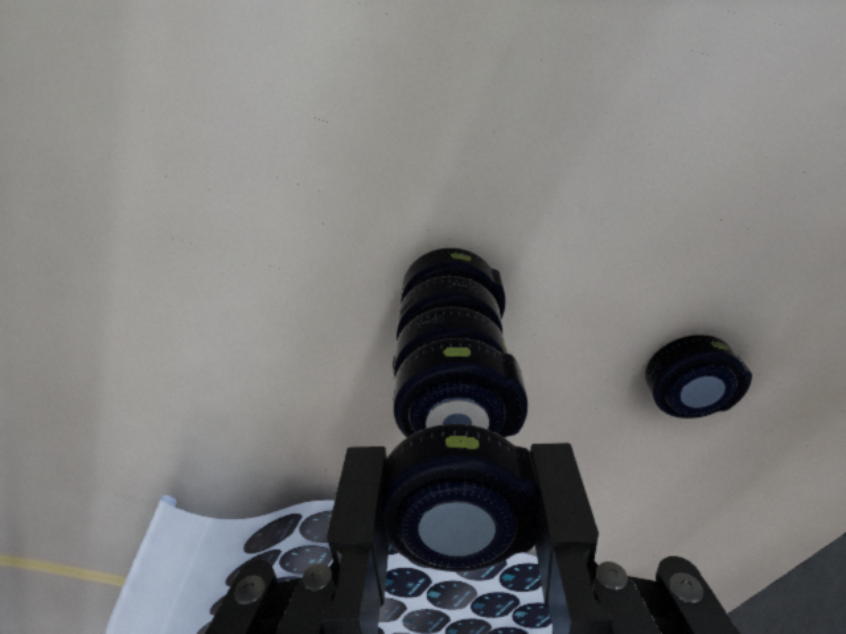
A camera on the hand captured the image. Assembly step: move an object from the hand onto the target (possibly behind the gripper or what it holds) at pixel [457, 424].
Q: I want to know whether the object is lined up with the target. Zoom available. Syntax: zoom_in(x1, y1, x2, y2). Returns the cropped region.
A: zoom_in(360, 360, 580, 580)
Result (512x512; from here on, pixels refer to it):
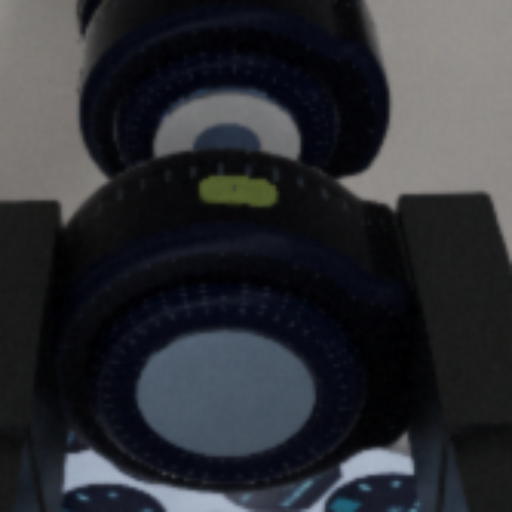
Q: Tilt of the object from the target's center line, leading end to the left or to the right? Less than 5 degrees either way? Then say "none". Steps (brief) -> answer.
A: Leading end at (233, 280)
10 mm back along its center line: (236, 373)
If it were straight, that would be at (238, 384)
The difference has a component of 1.9 px to the left
At about 12.67 px/mm, that's 1.9 / 12.67 = 0.1 mm
Its rear end leans asin(0.1 / 10) = 1° that way, so its leading end points to the right
Final answer: none
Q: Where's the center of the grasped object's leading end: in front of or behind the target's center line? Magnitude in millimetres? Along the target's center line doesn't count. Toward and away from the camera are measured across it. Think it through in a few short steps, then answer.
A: Leading end at (233, 280), target at (227, 149)
Gap along the axis ≈ 16.0 mm
Pushed straight on, it lands at (225, 142)
Its miss has a component of 7.7 px toward the viewer
Scale that way ≈ 7.34 px/mm
Offset = 7.7 / 7.34 = 1.0 mm
Final answer: 1.0 mm in front
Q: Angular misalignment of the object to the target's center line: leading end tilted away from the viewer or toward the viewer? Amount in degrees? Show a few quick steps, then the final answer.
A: Leading end at (233, 280)
10 mm back along its center line: (236, 373)
If it were straight, that would be at (238, 384)
The difference has a component of 10.0 px toward the viewer
At about 7.6 px/mm, that's 10.0 / 7.6 = 1.3 mm
Its rear end leans asin(1.3 / 10) = 7° that way, so its leading end points away from the viewer
Final answer: 7 degrees away
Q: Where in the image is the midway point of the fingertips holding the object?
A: (233, 299)
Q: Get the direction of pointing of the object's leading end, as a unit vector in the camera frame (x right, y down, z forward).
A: [0.04, -0.47, 0.88]
